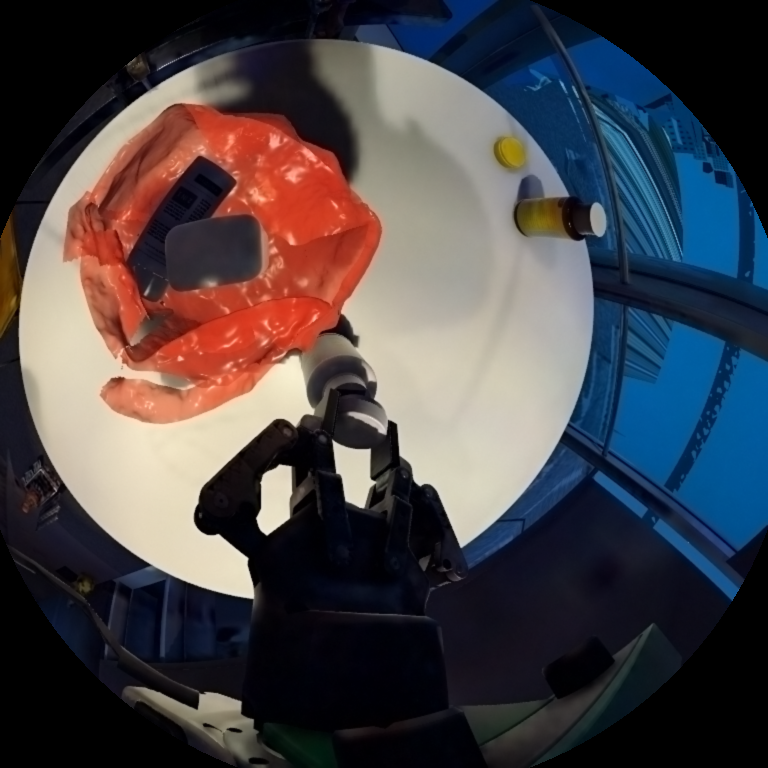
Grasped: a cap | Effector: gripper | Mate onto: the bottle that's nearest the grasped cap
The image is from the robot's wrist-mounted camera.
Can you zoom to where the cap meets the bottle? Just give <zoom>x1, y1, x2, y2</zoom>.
<zoom>320, 360, 420, 460</zoom>
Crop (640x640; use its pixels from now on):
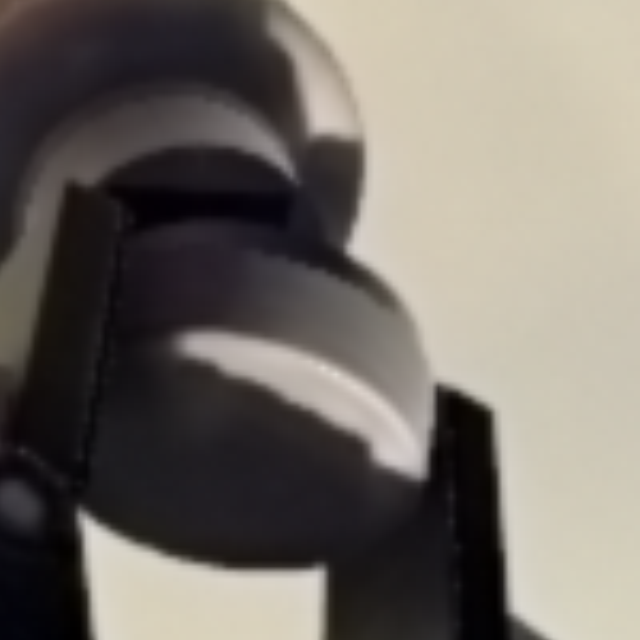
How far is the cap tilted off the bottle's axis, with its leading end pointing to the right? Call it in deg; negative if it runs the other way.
29.6
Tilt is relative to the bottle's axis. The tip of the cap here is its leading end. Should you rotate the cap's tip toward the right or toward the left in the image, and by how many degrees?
Toward the left, 29.6°
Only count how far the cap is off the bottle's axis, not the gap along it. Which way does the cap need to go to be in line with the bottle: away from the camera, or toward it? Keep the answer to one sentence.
It needs to go toward the camera.
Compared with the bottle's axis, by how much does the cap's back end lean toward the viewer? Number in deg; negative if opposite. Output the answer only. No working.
-10.4
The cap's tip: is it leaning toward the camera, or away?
toward
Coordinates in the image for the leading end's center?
[247, 342]
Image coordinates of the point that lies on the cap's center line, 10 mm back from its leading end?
[231, 418]
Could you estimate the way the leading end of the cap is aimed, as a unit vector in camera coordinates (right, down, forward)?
[0.10, -0.69, 0.71]
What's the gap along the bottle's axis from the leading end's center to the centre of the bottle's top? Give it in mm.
15 mm
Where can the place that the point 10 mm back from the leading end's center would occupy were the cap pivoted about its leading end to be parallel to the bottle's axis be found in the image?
[273, 392]
